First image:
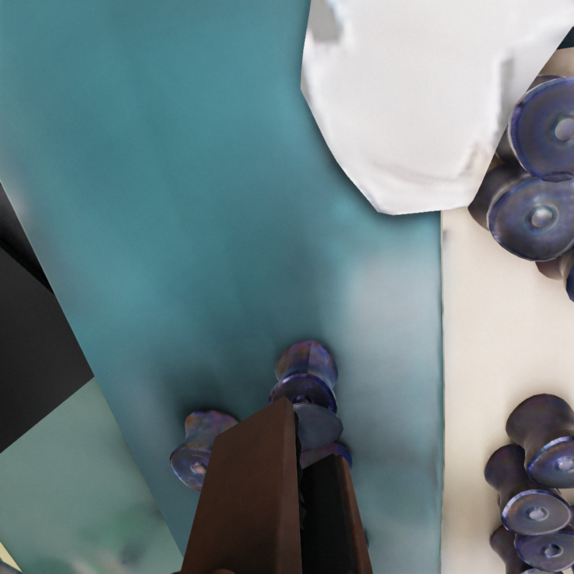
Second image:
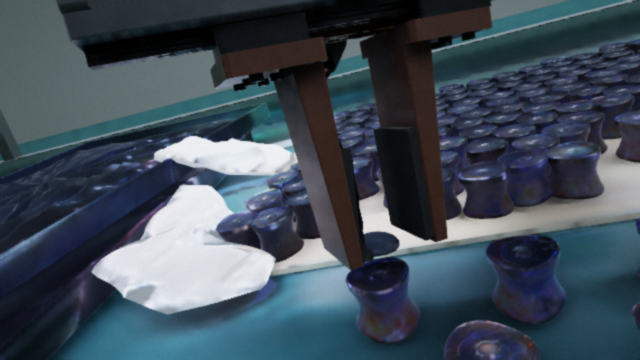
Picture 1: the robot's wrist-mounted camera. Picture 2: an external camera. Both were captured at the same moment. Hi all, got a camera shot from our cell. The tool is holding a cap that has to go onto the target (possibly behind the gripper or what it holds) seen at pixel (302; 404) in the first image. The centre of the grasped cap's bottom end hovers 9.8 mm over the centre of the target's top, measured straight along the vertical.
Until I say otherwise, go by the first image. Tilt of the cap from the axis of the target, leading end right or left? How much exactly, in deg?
4.9° left
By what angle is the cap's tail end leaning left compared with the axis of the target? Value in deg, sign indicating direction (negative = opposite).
-4.9
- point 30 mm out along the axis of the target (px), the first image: [293, 479]
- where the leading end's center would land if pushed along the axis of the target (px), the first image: [311, 404]
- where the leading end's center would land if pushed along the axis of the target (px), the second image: [378, 269]
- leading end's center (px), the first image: [309, 425]
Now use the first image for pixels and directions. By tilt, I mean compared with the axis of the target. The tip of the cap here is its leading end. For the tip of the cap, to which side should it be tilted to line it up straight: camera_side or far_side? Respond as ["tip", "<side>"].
["tip", "far_side"]
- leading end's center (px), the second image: [372, 246]
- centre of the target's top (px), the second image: [377, 274]
